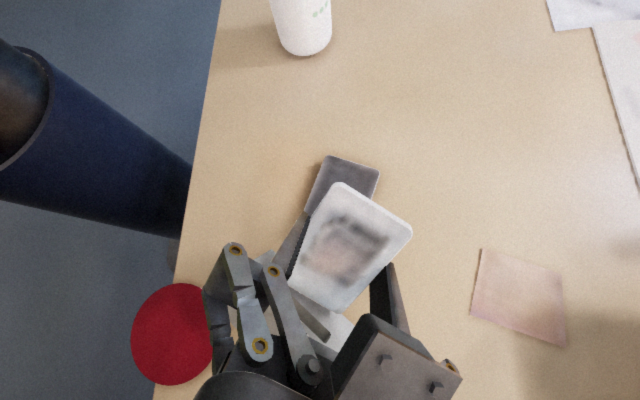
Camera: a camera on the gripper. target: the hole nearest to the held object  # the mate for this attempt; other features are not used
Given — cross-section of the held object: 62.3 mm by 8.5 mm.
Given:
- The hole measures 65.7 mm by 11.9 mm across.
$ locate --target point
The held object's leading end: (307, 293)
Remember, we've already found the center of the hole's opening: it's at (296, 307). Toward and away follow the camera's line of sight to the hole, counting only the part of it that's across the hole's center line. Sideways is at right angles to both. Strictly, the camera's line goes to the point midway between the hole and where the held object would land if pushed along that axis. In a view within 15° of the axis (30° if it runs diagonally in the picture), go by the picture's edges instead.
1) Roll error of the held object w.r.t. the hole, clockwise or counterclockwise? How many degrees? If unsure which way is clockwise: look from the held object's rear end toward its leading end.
19 degrees counterclockwise
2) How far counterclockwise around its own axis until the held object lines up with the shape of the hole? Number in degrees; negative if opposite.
-19
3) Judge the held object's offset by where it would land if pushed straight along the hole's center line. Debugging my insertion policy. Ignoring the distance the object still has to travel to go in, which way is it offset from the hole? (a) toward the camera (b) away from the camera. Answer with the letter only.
b
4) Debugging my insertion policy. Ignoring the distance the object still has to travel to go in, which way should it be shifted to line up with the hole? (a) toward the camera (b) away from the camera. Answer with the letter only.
a
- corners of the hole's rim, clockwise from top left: (261, 282), (270, 275), (332, 334), (325, 344)
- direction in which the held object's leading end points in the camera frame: [-0.51, 0.76, 0.41]
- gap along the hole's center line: 9 mm
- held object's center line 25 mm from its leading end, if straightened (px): (322, 272)
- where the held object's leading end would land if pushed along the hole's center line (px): (301, 300)
